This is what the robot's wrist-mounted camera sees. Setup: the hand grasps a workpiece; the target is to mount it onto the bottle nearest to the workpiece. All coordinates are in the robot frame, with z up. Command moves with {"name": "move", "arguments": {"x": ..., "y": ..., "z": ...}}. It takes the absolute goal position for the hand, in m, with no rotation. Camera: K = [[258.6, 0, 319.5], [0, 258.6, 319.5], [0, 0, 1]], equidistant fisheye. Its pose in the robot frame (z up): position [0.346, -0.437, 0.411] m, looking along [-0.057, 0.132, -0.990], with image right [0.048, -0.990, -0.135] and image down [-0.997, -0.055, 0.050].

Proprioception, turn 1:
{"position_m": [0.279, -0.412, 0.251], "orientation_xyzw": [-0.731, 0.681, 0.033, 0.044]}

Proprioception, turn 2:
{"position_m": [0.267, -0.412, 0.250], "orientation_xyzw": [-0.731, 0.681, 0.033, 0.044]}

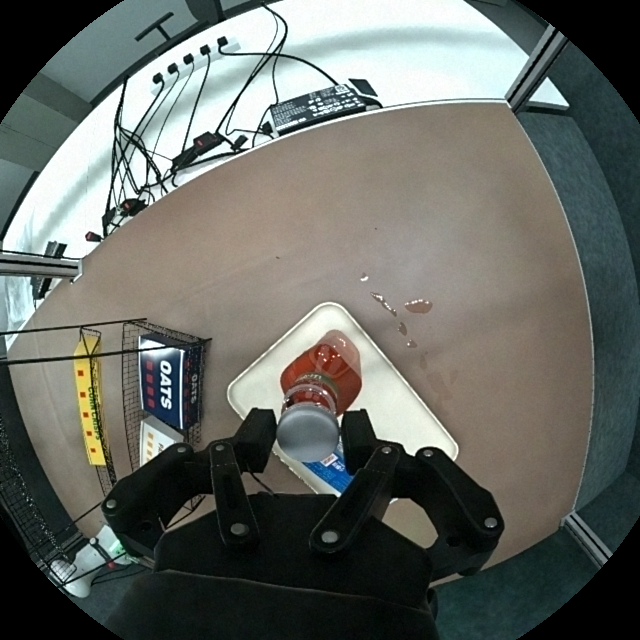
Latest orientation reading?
[-0.731, 0.681, 0.033, 0.044]
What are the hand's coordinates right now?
[0.267, -0.412, 0.250]
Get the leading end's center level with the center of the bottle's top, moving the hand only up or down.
{"name": "move", "arguments": {"x": 0.267, "y": -0.412, "z": 0.233}}
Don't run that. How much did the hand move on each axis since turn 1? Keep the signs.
[-0.012, 0.000, -0.001]
